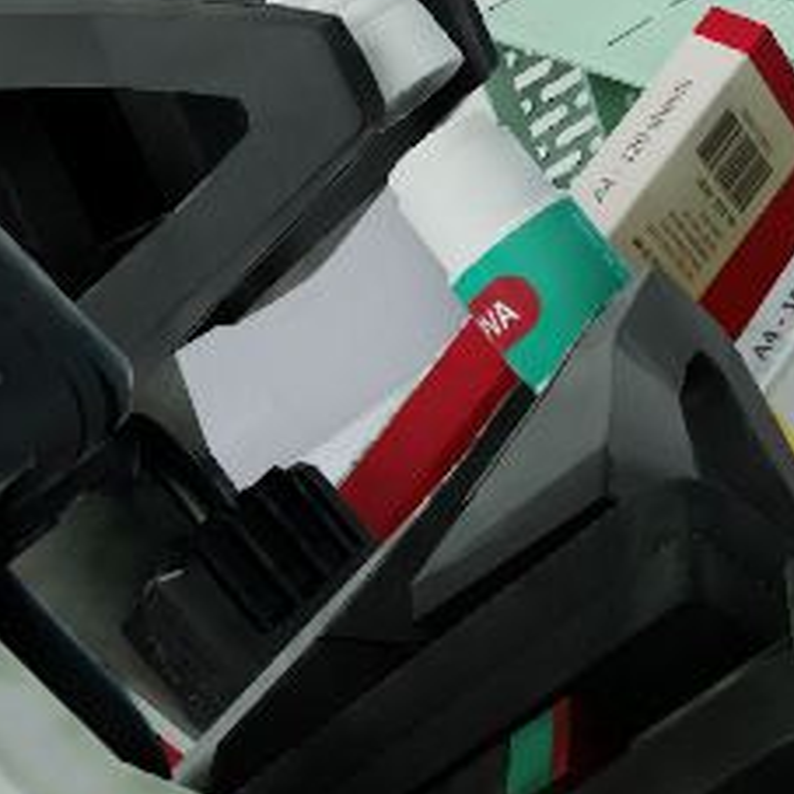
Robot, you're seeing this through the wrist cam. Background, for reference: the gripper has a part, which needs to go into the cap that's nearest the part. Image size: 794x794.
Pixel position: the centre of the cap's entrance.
(404,102)
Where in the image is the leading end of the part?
(434,144)
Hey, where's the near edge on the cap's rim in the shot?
(398,94)
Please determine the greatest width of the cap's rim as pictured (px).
135
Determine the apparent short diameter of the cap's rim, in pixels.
20
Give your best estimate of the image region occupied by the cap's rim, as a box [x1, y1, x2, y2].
[350, 61, 458, 144]
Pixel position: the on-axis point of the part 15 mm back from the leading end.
(506,235)
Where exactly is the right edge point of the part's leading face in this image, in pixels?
(483,107)
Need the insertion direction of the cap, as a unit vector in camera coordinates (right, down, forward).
[-0.62, -0.79, -0.01]
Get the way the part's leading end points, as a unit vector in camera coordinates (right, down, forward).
[-0.62, -0.78, 0.07]
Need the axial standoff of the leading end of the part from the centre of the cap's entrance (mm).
7
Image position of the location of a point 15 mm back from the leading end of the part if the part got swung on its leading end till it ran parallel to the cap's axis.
(507,235)
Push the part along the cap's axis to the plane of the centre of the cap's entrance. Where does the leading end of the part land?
(399,99)
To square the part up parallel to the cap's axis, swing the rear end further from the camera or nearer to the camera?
Further
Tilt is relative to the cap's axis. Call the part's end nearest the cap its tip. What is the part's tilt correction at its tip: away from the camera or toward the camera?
The tip needs 5° toward the camera.
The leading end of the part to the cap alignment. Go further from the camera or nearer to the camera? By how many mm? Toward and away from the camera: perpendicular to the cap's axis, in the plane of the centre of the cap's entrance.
Can't tell exactly from this view: probably between 2 mm further and 15 mm further. A closer look or another angle would help.
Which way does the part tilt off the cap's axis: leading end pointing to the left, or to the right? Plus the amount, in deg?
0 degrees
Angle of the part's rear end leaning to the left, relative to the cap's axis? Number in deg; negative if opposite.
0
